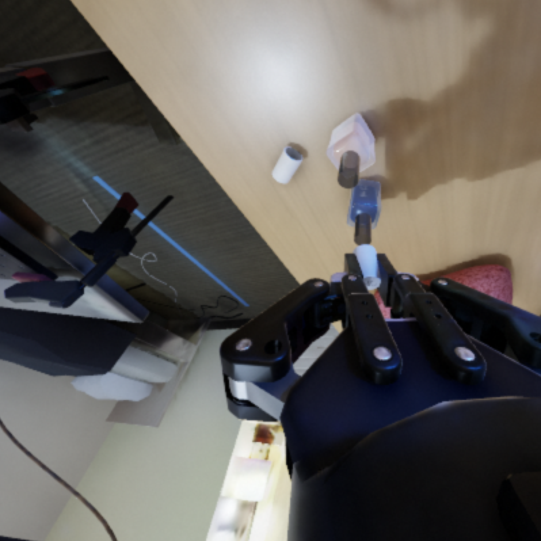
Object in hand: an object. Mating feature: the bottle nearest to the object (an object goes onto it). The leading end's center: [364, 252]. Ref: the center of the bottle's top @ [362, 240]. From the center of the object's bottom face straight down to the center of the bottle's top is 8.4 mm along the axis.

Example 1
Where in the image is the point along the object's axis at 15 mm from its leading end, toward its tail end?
[366, 268]
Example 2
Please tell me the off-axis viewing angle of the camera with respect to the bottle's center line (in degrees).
47
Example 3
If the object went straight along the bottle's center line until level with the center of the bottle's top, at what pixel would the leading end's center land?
[364, 243]
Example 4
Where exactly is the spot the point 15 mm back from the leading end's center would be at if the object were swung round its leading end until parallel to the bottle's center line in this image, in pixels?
[363, 268]
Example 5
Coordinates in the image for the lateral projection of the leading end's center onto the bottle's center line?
[362, 248]
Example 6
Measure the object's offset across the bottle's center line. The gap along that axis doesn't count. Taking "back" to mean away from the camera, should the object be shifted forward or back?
forward
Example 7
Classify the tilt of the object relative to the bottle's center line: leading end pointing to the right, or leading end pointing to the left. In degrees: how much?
8° left
